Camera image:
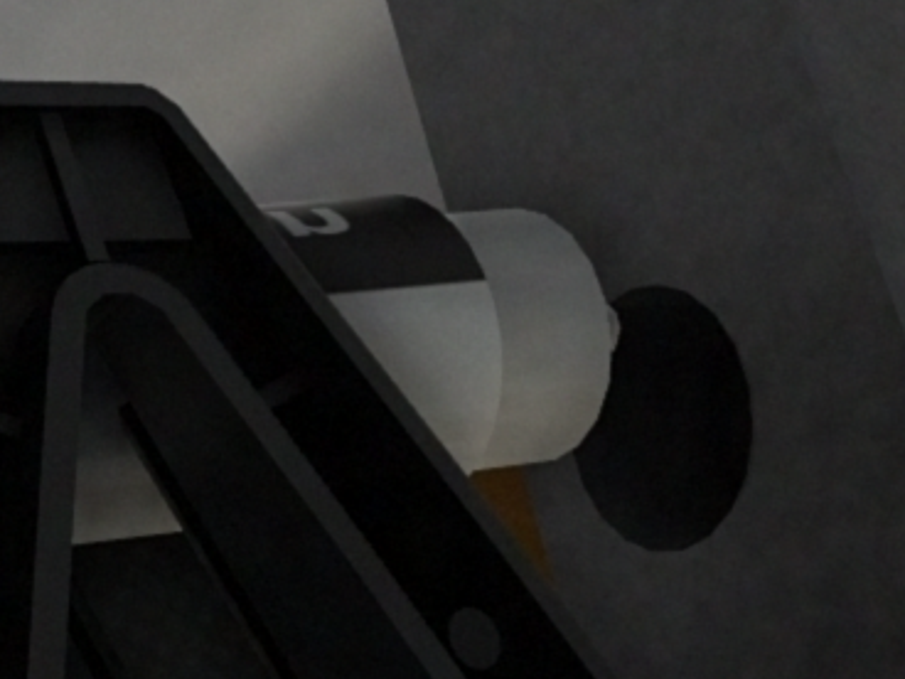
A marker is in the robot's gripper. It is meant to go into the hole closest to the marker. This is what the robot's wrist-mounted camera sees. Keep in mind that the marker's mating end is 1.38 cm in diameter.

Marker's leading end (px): (609, 326)
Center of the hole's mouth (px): (655, 418)
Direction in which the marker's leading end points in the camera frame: [0.90, -0.06, 0.43]
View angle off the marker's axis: 49 degrees
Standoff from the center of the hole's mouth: 0.43 cm
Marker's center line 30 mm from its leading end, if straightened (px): (140, 328)
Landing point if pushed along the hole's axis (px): (669, 326)
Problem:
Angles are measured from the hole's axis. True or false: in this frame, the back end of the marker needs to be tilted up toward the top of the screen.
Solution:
True
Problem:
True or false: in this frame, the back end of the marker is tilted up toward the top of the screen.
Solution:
False
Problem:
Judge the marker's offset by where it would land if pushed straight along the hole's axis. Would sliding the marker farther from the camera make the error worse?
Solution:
No
